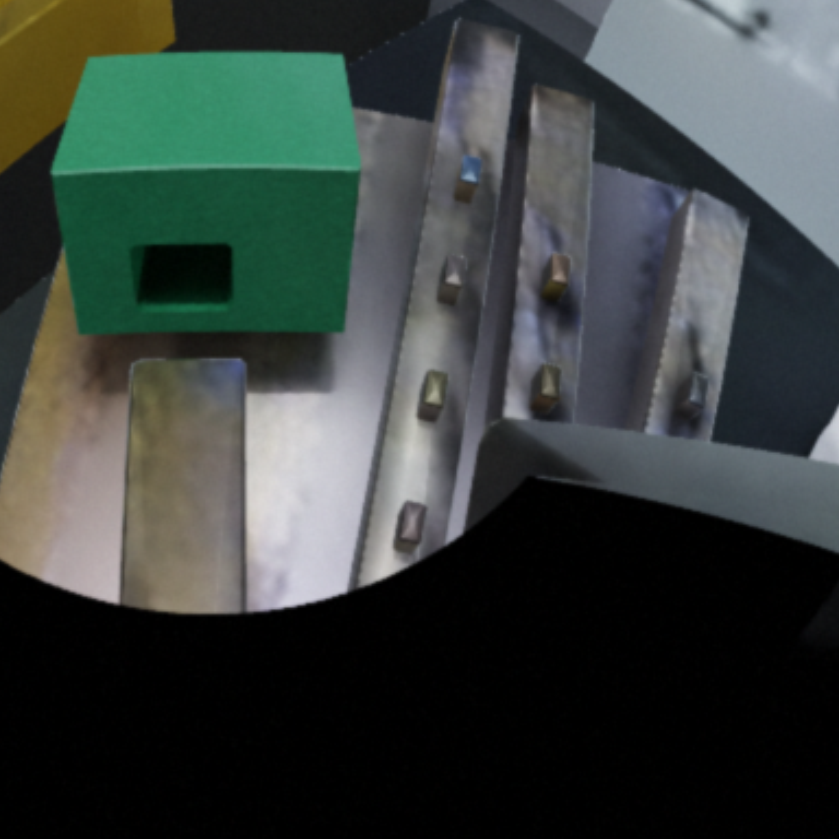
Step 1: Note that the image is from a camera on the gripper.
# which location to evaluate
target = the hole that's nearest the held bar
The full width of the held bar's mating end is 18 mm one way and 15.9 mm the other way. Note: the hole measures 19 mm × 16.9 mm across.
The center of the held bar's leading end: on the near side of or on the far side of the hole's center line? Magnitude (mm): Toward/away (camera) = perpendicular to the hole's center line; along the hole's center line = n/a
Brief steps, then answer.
Leading end at [190, 383], hole at [182, 278]
Gap along the axis ≈ 34.8 mm
Pushed straight in, it lands at [199, 261]
Its miss has a component of 18.7 px to the near side
Scale that way ≈ 4.05 px/mm
Offset = 18.7 / 4.05 = 4.6 mm
Answer: 4.6 mm to the near side

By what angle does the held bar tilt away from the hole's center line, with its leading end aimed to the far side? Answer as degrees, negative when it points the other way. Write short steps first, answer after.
If it were straight, the held bar would be seen about 44° from end-on
It's seen about 55° from end-on
Its back end leans 55 - 44 = 11° to the far side, so its leading end points to the near side
Answer: -11

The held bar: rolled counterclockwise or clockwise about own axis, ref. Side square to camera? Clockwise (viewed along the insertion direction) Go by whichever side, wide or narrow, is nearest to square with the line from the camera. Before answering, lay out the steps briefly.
Across its leading end, its midline runs from [135, 384] to [245, 382]
Square to the camera, that would run from [135, 383] to [245, 384]
So it's rolled about 3° counterclockwise
Answer: counterclockwise

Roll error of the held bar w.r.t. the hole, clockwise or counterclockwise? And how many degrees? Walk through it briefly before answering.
Across its leading end, its midline runs from [135, 384] to [245, 382]
Matched to the hole, that would run from [135, 385] to [245, 382]
So it's rolled about 0°
Answer: 0°

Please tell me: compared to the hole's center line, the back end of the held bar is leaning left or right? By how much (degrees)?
2° right

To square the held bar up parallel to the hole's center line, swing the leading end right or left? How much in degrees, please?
2° right

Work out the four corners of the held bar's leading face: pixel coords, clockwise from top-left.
[130, 356], [245, 354], [245, 408], [139, 410]
